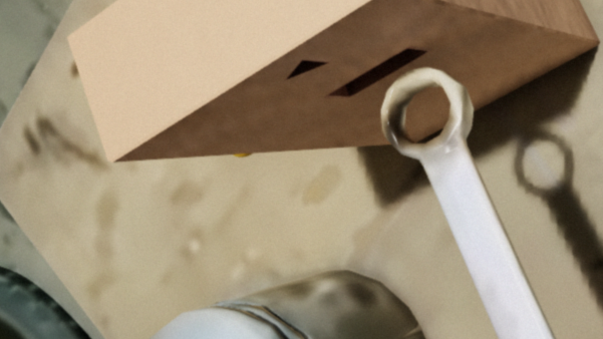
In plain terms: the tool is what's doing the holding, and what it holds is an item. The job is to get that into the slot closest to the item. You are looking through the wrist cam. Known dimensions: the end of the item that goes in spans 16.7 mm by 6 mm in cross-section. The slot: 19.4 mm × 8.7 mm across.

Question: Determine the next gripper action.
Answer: Tilt the item's back end 9° away from the viewer, pivoting on its leading end. Turn it 7° anticlockwise, as seen from its back end. Shift the item 5.4 mm to the left and 2.1 mm away from the viewer. Then guide it straight in.
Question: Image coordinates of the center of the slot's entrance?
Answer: [377, 73]
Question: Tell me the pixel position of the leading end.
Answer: [410, 76]
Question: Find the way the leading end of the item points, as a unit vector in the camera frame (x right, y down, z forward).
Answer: [-0.39, -0.84, 0.38]
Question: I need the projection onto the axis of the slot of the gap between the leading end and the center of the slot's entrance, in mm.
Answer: 3.6 mm
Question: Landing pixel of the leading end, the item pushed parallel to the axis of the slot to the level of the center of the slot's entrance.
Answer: [402, 59]
